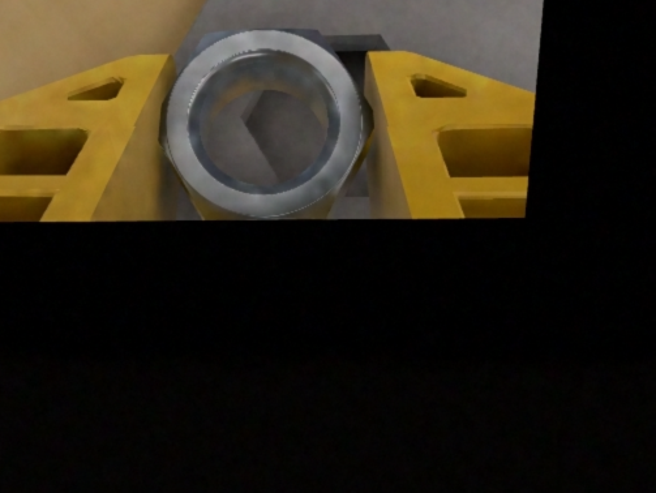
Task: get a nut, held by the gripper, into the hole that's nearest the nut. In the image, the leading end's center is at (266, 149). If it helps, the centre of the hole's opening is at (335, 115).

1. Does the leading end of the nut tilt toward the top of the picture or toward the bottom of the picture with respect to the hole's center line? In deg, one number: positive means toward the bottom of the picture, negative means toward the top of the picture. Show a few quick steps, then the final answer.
Leading end at (266, 149)
10 mm back along its center line: (263, 124)
If it were straight, that would be at (265, 136)
The difference has a component of 12.5 px toward the top of the picture
At about 8.9 px/mm, that's 12.5 / 8.9 = 1.4 mm
Its rear end leans asin(1.4 / 10) = 8° that way, so its leading end points toward the bottom of the picture
Final answer: 8
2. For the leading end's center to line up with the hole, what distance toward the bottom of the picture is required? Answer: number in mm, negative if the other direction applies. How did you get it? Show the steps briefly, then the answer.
Leading end at (266, 149), hole at (335, 115)
Gap along the axis ≈ 19.8 mm
Pushed straight in, it lands at (267, 169)
Its miss has a component of 53.6 px toward the bottom of the picture
Scale that way ≈ 6.91 px/mm
Offset = 53.6 / 6.91 = 7.8 mm
Final answer: -7.8
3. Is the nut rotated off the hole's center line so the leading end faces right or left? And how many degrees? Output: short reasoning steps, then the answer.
Leading end at (266, 149)
10 mm back along its center line: (263, 124)
If it were straight, that would be at (265, 136)
The difference has a component of 1.7 px left
At about 9.02 px/mm, that's 1.7 / 9.02 = 0.2 mm
Its rear end leans asin(0.2 / 10) = 1° that way, so its leading end points right
Final answer: right, 1 degree
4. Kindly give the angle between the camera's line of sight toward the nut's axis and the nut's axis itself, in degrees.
16 degrees
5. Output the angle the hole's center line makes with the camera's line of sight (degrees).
11 degrees
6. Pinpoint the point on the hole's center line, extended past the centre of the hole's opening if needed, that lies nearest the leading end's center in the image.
(346, 86)
